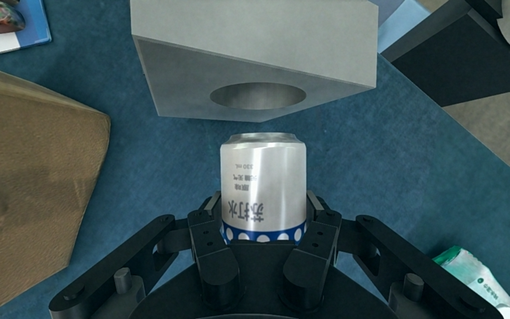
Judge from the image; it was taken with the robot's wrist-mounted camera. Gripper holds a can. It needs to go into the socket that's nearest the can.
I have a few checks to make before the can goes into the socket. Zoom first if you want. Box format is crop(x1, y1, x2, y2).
crop(110, 40, 350, 280)
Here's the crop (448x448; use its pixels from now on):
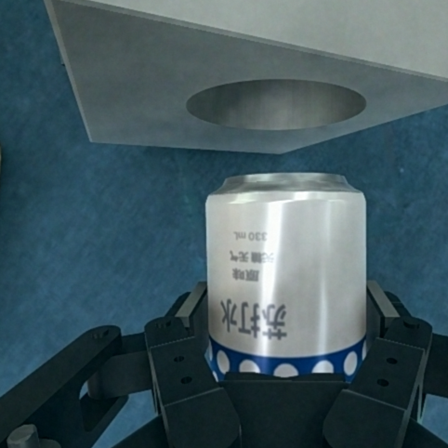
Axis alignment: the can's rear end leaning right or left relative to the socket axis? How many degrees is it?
0°
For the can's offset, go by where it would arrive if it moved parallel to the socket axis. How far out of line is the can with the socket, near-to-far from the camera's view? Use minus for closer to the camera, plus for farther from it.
+8 mm
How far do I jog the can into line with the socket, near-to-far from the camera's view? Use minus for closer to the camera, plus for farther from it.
-8 mm
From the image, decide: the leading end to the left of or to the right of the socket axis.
Right
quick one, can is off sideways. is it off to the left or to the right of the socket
to the right
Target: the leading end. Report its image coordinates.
x=284, y=178
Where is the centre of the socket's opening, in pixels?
x=275, y=111
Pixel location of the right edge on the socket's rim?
x=363, y=109
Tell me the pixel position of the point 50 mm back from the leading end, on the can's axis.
x=286, y=297
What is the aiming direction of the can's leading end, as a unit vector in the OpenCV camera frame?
[-0.01, -1.00, -0.05]
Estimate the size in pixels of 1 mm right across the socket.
2.6
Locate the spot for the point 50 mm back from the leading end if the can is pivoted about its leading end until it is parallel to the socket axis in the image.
x=285, y=297
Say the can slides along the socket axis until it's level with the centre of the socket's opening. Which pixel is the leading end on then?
x=284, y=116
